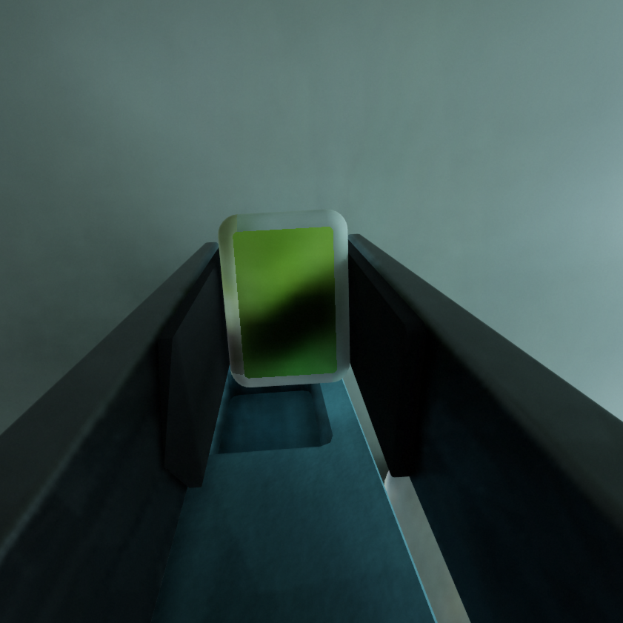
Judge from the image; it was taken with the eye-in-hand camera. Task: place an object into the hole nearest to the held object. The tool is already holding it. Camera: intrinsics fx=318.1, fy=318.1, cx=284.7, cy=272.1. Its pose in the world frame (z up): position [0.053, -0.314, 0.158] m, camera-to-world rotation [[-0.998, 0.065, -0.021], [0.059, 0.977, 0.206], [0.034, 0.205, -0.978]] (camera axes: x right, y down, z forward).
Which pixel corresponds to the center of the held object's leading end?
[288, 342]

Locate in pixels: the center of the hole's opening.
[264, 377]

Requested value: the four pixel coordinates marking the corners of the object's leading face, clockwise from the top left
[254, 317], [318, 313], [346, 385], [236, 392]

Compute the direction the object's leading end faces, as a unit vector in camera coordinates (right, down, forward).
[0.06, 0.98, 0.18]

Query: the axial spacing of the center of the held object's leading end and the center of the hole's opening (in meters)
0.0098 m

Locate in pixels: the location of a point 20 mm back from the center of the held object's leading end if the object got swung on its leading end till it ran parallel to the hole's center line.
[284, 285]

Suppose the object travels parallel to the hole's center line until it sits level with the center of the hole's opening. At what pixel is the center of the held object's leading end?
[289, 368]

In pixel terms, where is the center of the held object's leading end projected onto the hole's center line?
[262, 350]

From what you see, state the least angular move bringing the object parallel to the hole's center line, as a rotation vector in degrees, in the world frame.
[-1, 0, 0]

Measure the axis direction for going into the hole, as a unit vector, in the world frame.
[0.00, 1.00, 0.00]

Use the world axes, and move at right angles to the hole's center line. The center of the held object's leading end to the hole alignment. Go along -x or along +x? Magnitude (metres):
+x, 0.0087 m

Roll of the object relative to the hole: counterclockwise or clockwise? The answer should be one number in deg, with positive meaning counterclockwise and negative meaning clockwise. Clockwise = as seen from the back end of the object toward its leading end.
-0.5

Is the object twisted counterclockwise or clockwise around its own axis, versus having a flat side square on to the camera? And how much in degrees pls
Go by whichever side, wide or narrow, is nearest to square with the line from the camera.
counterclockwise, 0.4 degrees

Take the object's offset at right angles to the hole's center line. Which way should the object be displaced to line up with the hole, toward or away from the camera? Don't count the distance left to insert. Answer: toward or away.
toward

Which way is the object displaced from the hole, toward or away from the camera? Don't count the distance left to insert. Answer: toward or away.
away

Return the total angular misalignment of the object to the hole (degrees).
1.3 degrees
